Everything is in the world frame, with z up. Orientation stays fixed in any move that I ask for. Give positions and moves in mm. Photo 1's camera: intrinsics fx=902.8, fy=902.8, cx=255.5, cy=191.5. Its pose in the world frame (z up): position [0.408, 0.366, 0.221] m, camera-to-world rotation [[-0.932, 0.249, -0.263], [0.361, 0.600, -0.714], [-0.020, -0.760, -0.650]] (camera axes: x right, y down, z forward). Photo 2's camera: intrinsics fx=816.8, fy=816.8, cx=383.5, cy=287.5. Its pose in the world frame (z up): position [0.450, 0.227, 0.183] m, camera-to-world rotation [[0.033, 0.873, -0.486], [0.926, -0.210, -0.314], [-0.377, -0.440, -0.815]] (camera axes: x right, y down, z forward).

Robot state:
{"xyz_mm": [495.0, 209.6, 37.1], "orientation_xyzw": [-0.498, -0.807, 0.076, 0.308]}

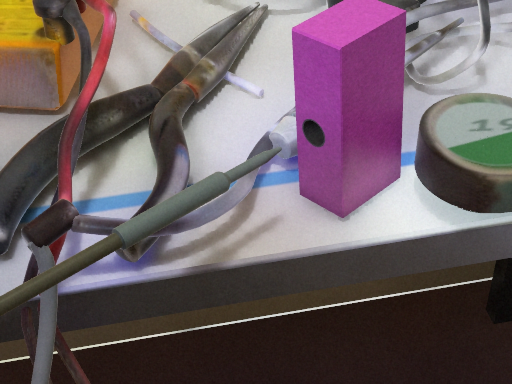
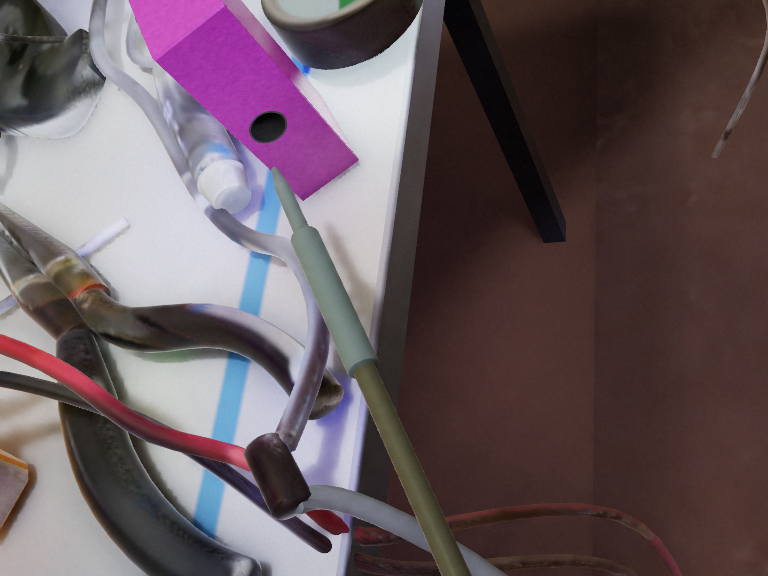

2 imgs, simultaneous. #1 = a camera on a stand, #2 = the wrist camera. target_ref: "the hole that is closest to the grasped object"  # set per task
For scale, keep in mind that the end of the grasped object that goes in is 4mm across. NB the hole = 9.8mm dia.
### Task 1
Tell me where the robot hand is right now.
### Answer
[495.0, 209.6, 37.1]
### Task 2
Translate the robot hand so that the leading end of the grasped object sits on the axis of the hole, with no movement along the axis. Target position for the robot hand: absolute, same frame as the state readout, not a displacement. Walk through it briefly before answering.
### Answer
Now at [495.0, 209.6, 37.1]
Move by [-1.6, 3.8, 2.2]
x: 495.0 - 1.6 = 493.4
y: 209.6 + 3.8 = 213.4
z: 37.1 + 2.2 = 39.3
So: [493.4, 213.4, 39.3]
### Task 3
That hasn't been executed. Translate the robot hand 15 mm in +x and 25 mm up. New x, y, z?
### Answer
[510.0, 209.6, 62.1]
